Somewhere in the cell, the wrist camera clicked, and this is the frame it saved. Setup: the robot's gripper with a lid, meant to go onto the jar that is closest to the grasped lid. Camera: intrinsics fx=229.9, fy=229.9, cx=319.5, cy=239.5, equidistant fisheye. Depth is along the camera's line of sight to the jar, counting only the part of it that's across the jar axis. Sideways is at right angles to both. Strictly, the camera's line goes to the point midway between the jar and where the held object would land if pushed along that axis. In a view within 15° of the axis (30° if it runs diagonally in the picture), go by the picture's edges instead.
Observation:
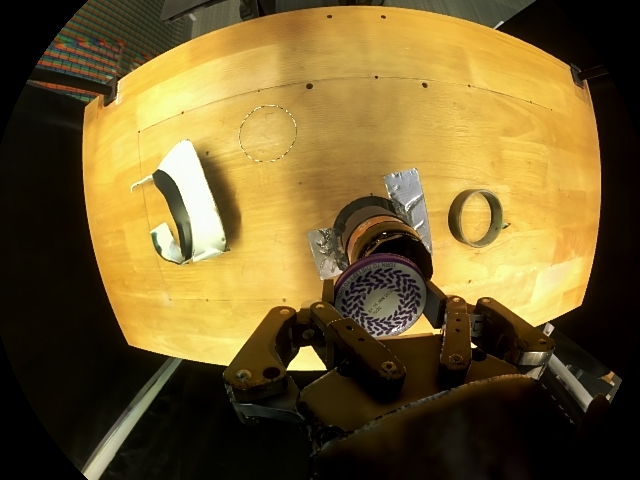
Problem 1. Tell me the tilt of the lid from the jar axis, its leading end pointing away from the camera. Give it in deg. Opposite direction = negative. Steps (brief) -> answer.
Leading end at (379, 297)
10 mm back along its center line: (382, 305)
If it were straight, that would be at (382, 304)
The difference has a component of 0.9 px away from the camera
At about 1.28 px/mm, that's 0.9 / 1.28 = 0.7 mm
Its tail end leans asin(0.7 / 10) = 4° that way, so its leading end points towards the camera
Answer: -4
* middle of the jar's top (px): (398, 274)
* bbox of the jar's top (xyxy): [360, 236, 433, 307]
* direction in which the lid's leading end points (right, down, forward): [0.05, -0.31, 0.95]
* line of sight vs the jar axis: 27°
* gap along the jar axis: 22.6 mm
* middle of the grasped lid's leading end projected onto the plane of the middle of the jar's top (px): (374, 283)
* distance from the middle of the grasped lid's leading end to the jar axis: 20.3 mm
